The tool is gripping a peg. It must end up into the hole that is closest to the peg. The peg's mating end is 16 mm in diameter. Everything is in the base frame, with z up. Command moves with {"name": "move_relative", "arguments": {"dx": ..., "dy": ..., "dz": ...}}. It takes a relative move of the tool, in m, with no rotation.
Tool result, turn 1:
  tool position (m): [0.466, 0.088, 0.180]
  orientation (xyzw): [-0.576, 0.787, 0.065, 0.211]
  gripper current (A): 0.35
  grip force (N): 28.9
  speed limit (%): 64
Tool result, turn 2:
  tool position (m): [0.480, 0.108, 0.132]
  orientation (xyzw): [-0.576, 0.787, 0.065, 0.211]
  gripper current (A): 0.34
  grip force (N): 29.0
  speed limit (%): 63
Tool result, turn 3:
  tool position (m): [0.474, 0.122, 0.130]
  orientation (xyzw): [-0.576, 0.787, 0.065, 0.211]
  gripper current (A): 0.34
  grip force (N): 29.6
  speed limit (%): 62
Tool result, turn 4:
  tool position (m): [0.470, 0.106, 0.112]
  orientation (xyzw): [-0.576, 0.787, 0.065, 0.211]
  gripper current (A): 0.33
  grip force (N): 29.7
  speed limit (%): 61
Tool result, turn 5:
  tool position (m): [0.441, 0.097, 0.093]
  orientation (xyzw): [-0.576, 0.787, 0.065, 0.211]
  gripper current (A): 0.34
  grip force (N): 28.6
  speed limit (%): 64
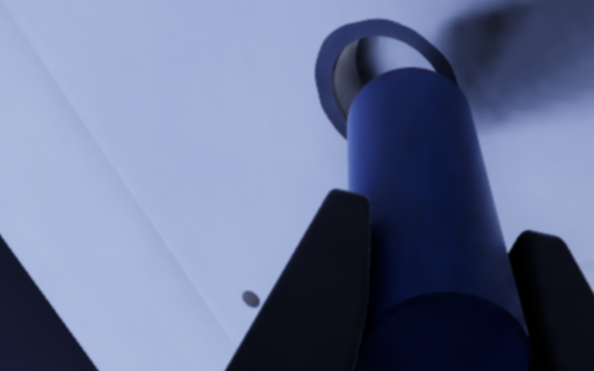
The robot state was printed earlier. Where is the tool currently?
[0.441, 0.097, 0.093]

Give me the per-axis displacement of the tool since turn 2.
[-0.039, -0.011, -0.039]

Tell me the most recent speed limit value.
64%
